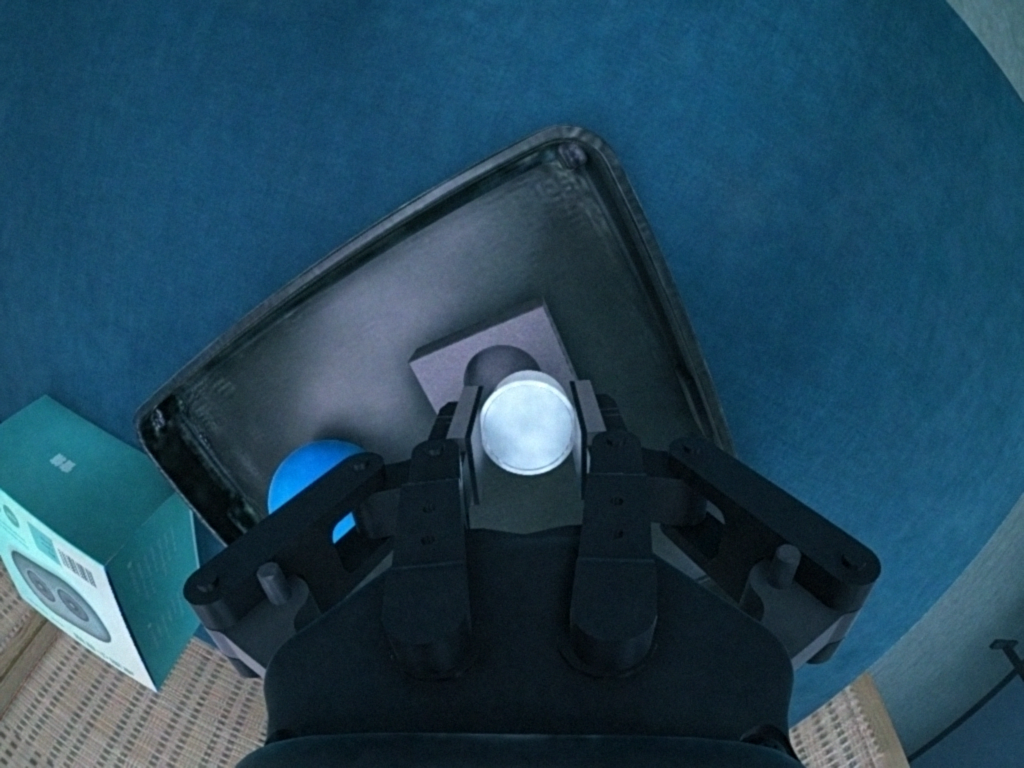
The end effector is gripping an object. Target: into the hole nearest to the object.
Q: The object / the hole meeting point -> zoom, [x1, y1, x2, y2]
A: [400, 280, 660, 540]
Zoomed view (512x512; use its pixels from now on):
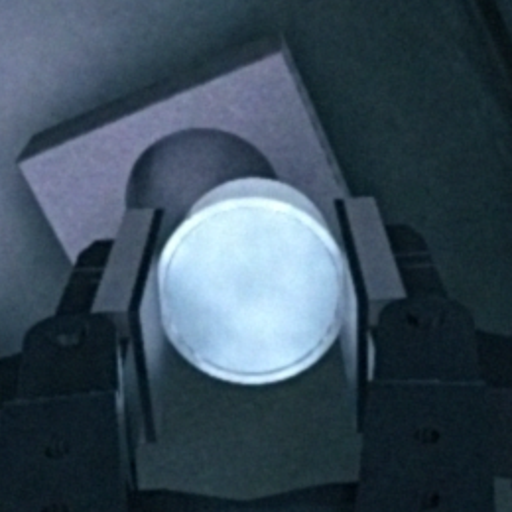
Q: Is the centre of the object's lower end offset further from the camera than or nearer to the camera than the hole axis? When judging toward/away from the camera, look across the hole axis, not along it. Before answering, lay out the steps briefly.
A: Leading end at x=254, y=254, hole at x=202, y=202
Gap along the axis ≈ 39.8 mm
Pushed straight in, it lands at x=255, y=170
Its miss has a component of 35.1 px nearer to the camera
Scale that way ≈ 4.24 px/mm
Offset = 35.1 / 4.24 = 8.3 mm
Final answer: Nearer
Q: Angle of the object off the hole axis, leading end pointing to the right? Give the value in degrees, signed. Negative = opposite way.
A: 2
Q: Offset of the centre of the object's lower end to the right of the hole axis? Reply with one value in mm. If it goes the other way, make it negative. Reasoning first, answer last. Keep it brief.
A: Leading end at x=254, y=254, hole at x=202, y=202
Gap along the axis ≈ 39.8 mm
Pushed straight in, it lands at x=255, y=170
Its miss has a component of 50.0 px to the right
Scale that way ≈ 4.6 px/mm
Offset = 50.0 / 4.6 = 10.9 mm
Final answer: 10.9
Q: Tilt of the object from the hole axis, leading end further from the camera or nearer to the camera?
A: Further
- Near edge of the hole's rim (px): x=207, y=127
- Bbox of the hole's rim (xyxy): [124, 127, 281, 271]
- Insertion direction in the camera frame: [0.04, -0.40, 0.91]
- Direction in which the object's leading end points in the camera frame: [0.05, -0.20, 0.98]
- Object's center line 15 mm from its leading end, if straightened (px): x=253, y=295
